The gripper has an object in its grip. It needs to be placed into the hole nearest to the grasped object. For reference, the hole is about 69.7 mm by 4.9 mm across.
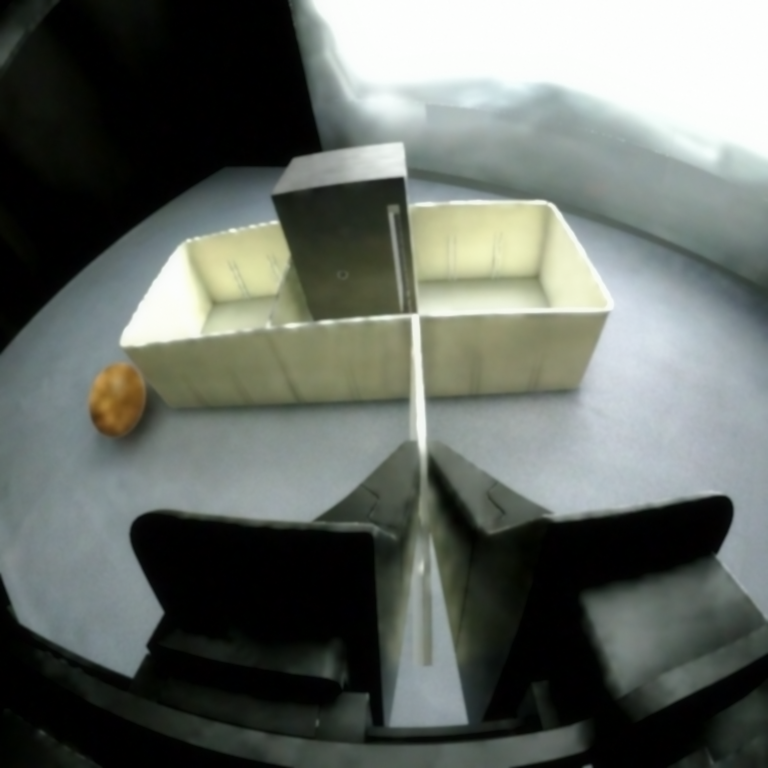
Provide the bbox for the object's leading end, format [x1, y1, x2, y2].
[410, 315, 417, 423]
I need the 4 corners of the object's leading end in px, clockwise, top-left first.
(412, 315), (417, 315), (414, 423), (410, 423)
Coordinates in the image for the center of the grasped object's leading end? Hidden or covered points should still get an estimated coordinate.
(413, 377)
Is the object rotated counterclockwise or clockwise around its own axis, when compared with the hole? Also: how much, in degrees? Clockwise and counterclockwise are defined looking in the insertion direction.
5 degrees clockwise
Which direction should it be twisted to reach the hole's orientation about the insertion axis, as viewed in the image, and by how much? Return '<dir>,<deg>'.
counterclockwise,5
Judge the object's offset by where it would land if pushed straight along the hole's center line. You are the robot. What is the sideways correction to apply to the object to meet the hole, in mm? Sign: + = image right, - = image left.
-4.5 mm
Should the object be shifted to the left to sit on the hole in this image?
Yes
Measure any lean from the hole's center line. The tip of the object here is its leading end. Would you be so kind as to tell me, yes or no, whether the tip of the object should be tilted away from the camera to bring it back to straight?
No
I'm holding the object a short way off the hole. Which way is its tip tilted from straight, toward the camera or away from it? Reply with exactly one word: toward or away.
away
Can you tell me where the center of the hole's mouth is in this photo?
(401, 269)
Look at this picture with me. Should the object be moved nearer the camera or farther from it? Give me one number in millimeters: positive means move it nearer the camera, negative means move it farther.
+6.8 mm
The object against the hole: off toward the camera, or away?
away
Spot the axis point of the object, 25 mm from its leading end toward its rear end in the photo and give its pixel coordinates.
(415, 424)
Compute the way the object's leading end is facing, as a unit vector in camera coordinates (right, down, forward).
[0.02, -0.75, 0.67]
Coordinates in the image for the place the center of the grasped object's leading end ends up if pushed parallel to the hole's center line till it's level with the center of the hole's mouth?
(409, 278)
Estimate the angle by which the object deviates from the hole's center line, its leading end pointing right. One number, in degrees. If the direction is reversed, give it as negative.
0
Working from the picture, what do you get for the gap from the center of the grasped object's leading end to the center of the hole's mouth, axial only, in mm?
68.4
